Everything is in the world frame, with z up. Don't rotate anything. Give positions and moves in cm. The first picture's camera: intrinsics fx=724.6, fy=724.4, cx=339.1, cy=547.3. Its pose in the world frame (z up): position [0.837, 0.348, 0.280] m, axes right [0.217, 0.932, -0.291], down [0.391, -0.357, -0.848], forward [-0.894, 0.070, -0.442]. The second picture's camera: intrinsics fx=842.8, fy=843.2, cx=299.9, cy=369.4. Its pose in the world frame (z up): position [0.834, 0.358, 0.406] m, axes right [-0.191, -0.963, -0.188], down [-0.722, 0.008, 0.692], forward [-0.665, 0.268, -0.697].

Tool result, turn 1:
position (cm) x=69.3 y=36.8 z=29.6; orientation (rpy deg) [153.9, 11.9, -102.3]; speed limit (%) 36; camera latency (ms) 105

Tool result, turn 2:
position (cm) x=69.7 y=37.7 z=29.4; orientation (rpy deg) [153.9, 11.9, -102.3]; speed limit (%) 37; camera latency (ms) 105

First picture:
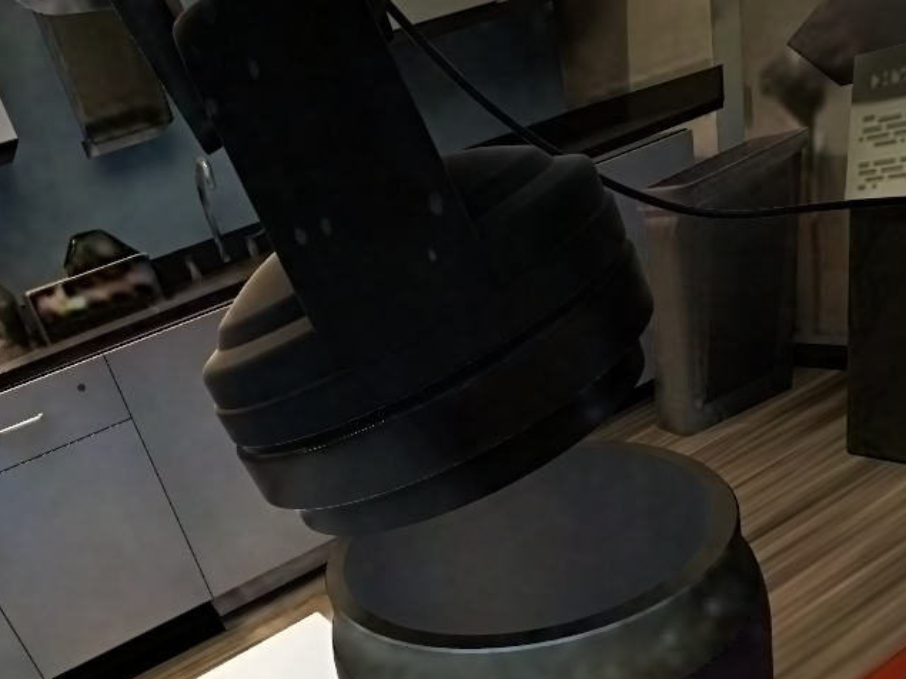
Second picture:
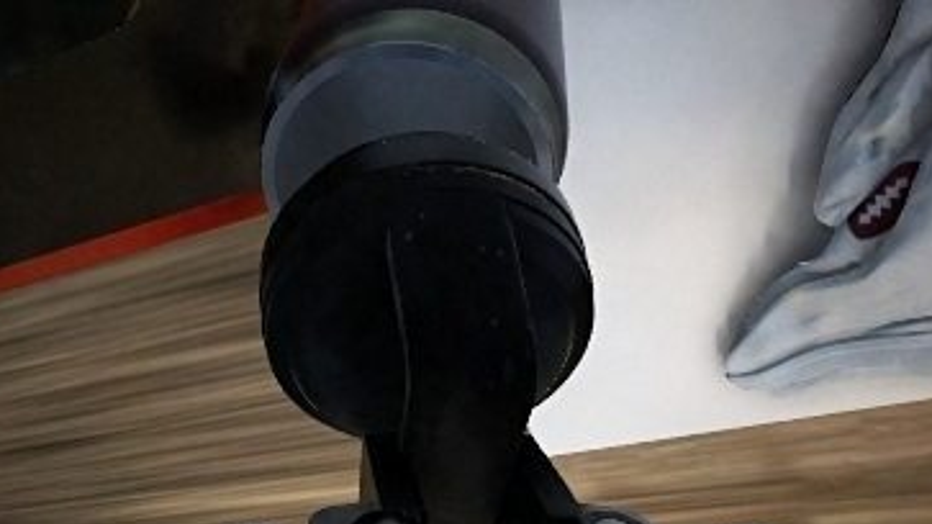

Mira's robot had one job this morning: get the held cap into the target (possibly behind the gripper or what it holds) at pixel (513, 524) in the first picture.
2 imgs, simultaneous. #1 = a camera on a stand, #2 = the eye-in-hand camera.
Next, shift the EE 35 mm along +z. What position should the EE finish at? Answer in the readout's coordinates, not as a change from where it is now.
x=69.7 y=37.7 z=32.9
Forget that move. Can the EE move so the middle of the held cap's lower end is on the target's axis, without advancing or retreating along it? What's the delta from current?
x=0.7 y=0.4 z=0.0
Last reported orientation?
[153.9, 11.9, -102.3]
